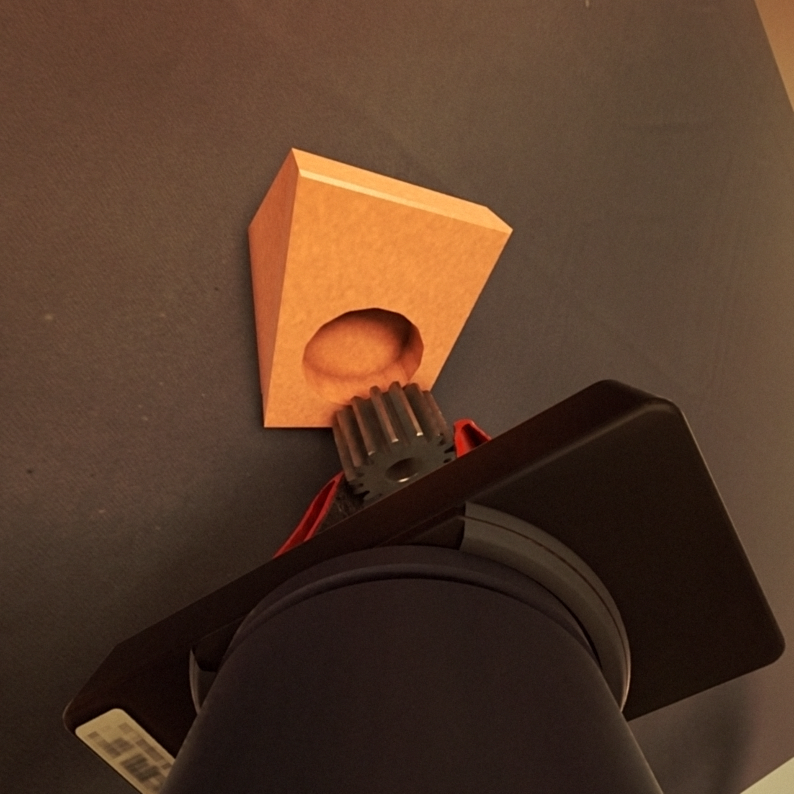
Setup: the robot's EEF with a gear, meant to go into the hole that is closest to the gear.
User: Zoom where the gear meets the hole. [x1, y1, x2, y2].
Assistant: [210, 250, 480, 520]
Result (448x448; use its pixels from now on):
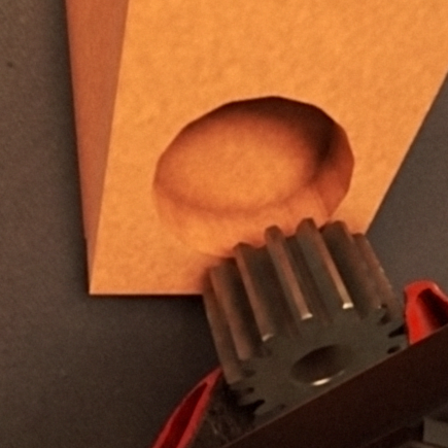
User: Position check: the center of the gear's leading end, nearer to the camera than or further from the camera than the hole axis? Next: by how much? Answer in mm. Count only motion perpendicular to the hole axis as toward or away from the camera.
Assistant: 30 mm further
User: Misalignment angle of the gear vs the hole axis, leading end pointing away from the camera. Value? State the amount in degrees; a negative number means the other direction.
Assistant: -3
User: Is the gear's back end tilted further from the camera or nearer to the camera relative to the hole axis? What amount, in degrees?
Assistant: 3° further
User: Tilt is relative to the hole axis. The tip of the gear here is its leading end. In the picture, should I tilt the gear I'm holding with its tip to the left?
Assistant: No
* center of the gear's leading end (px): [288, 278]
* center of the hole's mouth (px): [256, 185]
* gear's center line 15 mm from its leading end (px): [308, 328]
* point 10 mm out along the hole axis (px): [267, 217]
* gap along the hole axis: 3 mm
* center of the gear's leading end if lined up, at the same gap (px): [259, 193]
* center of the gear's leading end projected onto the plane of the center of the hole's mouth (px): [286, 271]
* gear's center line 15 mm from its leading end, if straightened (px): [305, 327]
